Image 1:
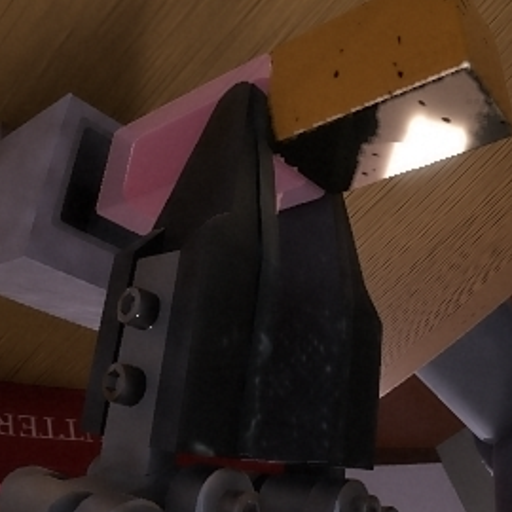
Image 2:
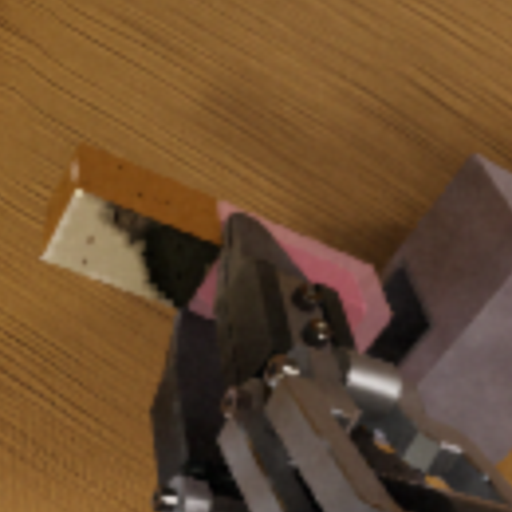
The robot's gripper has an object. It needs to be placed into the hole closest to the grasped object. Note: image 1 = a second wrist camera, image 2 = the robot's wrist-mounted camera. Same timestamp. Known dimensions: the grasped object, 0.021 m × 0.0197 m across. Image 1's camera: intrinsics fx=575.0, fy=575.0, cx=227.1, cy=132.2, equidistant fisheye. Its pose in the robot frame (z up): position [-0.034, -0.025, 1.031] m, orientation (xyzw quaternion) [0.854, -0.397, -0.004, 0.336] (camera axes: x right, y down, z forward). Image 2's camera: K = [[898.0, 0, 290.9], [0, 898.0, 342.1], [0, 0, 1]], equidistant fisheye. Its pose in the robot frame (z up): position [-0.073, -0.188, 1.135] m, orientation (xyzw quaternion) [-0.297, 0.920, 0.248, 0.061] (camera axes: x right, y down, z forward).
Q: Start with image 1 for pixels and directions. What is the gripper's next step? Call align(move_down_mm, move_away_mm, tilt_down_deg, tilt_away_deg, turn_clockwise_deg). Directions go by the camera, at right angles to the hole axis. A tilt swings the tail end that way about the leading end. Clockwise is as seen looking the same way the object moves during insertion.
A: align(-1.4, 0.6, 0, -1, 0)
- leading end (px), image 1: [137, 189]
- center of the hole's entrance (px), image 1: [112, 191]
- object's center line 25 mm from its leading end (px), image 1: [216, 157]
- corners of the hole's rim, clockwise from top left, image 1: [85, 124], [159, 167], [141, 258], [58, 220]
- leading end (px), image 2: [362, 318]
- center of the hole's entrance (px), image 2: [388, 327]
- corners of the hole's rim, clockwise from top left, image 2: [402, 264], [430, 325], [374, 392], [352, 328]
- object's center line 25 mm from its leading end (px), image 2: [277, 284]
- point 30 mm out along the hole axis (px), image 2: [290, 289]
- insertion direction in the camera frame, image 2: [0.84, 0.30, 0.46]
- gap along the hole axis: 9.4 mm
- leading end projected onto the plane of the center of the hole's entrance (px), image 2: [391, 329]
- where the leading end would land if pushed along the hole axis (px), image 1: [113, 198]
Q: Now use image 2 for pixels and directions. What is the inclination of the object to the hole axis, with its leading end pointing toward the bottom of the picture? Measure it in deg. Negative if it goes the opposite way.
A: +1
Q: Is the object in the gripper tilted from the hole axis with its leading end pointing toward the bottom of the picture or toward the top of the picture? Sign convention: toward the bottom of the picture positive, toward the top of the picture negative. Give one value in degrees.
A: +1
